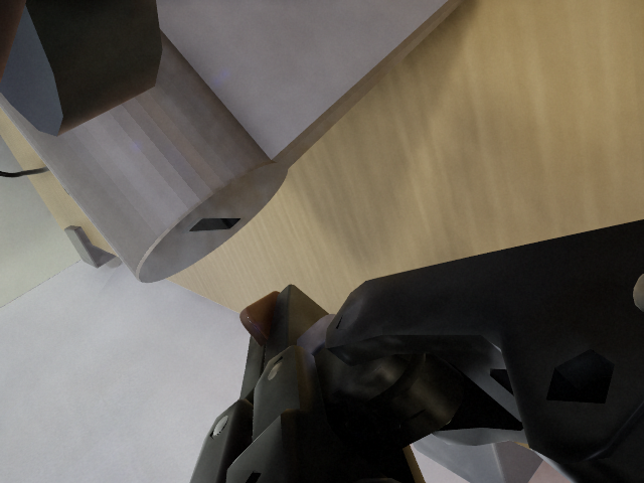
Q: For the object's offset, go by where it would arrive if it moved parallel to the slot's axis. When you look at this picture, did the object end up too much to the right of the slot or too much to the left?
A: left
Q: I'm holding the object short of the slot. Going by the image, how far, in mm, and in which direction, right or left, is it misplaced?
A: 4.0 mm, left
